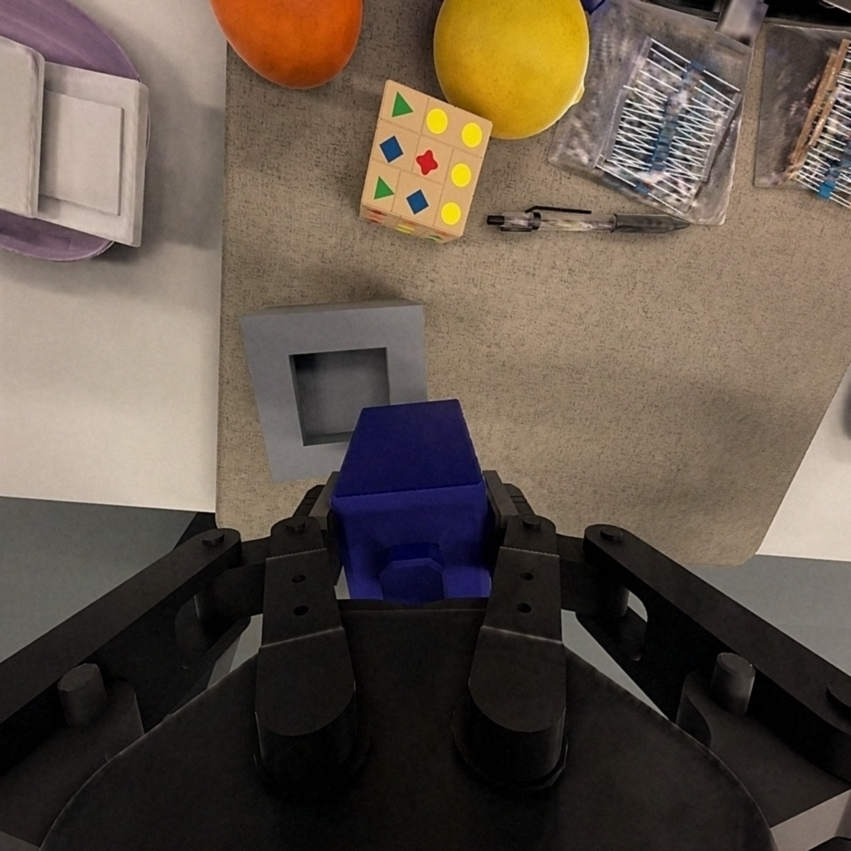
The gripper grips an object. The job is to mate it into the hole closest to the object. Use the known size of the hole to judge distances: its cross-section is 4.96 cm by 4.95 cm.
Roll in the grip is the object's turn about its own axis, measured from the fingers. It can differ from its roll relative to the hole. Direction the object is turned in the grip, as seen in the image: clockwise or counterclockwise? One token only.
counterclockwise
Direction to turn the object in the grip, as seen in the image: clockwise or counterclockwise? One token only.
clockwise
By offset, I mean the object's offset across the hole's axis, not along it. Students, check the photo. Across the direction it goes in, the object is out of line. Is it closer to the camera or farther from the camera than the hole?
Farther
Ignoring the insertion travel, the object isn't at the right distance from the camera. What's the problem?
It's too far from the camera.
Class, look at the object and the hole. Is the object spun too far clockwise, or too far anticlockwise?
anticlockwise
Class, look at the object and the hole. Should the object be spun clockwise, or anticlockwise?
clockwise
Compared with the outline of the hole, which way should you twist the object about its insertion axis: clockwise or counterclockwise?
Twist it clockwise.
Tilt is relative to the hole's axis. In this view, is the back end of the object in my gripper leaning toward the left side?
Yes
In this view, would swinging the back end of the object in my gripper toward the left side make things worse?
Yes
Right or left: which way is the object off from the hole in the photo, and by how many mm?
Right, 30.1 mm
